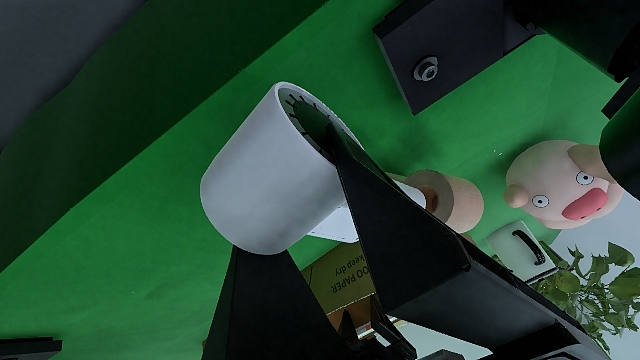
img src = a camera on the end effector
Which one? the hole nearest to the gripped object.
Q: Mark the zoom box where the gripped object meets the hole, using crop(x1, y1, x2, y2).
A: crop(370, 160, 470, 260)
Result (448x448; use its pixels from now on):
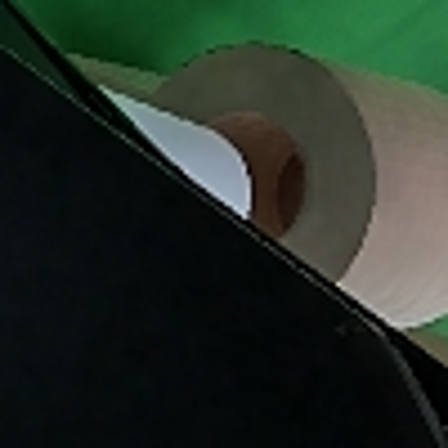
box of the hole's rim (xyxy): [176, 112, 305, 253]
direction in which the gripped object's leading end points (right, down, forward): [0.63, 0.18, 0.75]

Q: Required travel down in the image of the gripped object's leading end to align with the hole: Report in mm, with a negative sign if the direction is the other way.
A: -4

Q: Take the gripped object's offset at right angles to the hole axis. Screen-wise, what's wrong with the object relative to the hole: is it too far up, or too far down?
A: It's too far down on the screen.

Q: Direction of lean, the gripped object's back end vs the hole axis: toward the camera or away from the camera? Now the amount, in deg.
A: toward, 9°
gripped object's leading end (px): (182, 197)

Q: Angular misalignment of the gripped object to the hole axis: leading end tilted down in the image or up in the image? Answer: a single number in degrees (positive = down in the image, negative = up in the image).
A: +4

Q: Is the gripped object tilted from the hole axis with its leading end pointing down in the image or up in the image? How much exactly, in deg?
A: down, 4°
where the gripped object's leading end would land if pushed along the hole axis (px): (232, 203)
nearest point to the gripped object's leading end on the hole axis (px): (189, 175)
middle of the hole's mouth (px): (238, 182)
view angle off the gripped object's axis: 24°
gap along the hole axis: 16 mm
